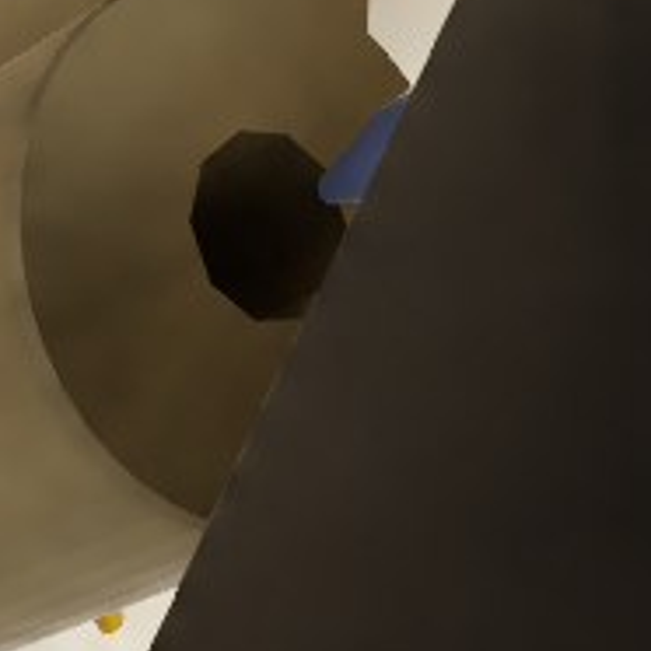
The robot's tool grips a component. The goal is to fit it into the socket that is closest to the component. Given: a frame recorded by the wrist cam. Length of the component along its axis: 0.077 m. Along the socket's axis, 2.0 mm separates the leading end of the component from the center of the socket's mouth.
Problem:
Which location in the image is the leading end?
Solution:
x=329, y=189

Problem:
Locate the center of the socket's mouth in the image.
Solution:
x=271, y=223

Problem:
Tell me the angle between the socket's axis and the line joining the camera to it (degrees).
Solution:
43°

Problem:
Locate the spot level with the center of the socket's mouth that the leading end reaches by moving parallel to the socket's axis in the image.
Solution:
x=309, y=199

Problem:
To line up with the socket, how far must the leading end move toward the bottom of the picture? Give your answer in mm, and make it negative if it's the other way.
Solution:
+0.2

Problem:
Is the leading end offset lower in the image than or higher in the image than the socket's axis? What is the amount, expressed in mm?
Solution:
higher, 0.2 mm

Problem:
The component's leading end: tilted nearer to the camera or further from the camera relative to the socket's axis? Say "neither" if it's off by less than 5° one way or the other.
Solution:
neither

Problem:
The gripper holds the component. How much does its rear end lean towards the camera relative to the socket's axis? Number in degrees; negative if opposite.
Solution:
+1

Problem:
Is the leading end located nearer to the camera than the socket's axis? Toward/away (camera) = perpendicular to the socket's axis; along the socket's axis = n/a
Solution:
no
